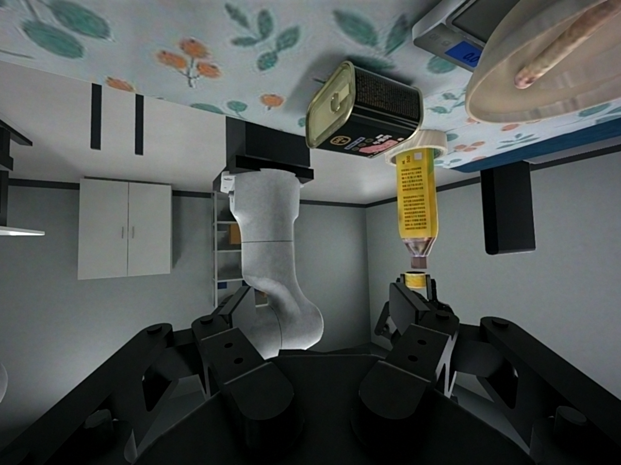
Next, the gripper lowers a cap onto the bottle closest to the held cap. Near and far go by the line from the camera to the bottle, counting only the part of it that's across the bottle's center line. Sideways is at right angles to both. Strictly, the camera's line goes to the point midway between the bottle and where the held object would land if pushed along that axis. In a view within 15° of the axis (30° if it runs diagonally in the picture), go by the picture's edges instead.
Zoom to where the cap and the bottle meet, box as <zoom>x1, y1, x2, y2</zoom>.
<zoom>370, 230, 470, 330</zoom>
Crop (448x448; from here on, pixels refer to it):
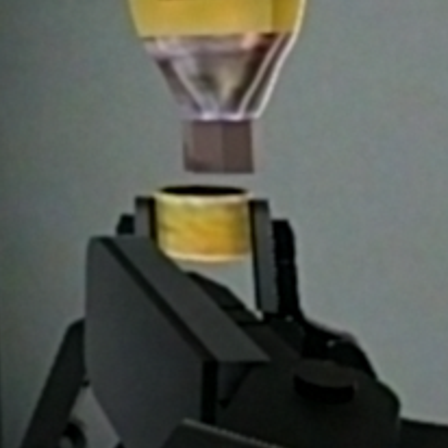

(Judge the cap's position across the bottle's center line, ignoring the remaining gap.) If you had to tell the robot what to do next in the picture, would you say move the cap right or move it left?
I'd say move it right.

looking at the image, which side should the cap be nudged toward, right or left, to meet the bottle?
right

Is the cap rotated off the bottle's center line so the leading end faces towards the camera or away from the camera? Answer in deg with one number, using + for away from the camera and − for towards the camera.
-1

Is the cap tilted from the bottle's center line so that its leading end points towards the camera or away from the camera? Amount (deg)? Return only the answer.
1° towards

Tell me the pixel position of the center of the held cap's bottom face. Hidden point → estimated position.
[201, 190]

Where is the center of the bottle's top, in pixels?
[224, 170]

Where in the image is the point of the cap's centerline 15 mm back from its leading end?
[204, 232]

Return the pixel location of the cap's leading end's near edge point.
[201, 197]

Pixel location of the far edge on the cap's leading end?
[201, 184]

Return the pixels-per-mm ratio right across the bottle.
3.0

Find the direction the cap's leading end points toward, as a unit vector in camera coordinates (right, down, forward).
[-0.04, -1.00, 0.04]

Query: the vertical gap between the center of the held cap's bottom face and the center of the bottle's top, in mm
7.1

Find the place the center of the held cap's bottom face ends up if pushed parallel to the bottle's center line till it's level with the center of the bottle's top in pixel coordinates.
[200, 171]

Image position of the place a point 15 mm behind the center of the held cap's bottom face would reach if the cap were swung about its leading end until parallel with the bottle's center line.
[203, 232]

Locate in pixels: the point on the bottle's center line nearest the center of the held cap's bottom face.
[225, 190]
